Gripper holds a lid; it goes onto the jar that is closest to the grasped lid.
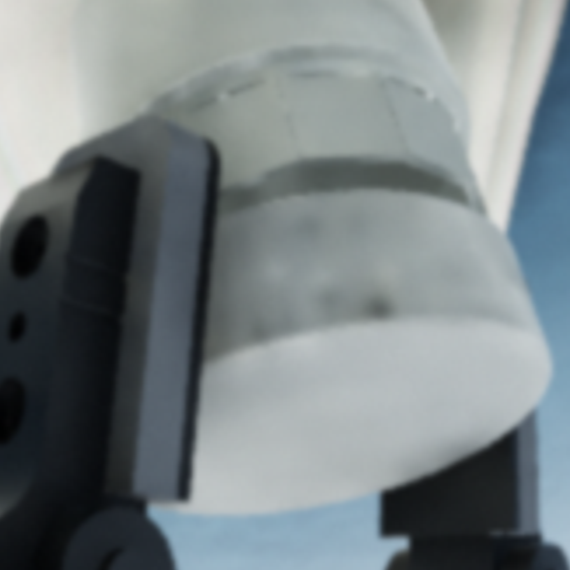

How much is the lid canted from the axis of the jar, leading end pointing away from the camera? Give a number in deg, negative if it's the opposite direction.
-1

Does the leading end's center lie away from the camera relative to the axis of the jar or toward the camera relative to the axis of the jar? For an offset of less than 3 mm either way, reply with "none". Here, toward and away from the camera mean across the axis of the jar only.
none

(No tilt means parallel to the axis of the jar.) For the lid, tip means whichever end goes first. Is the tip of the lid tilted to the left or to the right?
The tip is tilted to the right.

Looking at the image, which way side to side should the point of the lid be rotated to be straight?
Left

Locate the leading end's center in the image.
(300, 317)

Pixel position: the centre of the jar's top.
(310, 275)

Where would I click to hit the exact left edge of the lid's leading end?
(88, 366)

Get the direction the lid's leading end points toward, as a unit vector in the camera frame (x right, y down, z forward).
[-0.18, -0.80, 0.57]

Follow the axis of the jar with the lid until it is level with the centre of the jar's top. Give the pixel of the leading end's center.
(290, 281)

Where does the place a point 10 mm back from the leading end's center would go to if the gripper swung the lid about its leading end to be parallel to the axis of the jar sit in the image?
(319, 390)
